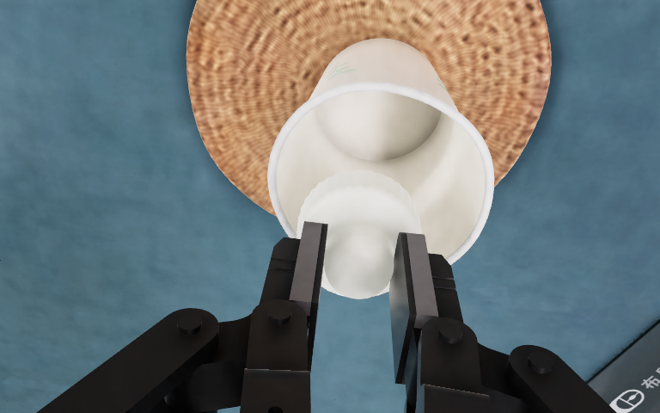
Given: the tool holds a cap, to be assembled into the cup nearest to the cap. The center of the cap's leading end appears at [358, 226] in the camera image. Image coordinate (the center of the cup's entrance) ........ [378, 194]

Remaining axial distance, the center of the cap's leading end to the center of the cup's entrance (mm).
6 mm
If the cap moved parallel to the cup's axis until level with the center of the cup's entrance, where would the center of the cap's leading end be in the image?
[359, 216]
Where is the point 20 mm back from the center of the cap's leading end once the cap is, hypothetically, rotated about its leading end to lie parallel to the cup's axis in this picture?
[357, 263]
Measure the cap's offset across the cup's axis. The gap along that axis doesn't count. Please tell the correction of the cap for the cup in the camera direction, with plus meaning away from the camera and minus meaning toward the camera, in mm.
-8 mm
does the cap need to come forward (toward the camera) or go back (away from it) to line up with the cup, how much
forward, 8 mm
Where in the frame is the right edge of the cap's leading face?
[420, 226]
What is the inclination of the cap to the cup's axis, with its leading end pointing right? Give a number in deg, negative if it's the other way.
-1
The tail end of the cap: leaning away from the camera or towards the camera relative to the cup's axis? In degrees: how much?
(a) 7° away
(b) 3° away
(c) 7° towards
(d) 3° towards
c
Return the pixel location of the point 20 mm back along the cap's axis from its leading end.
[358, 256]
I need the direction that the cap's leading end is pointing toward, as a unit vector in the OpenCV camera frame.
[0.04, -0.40, 0.92]
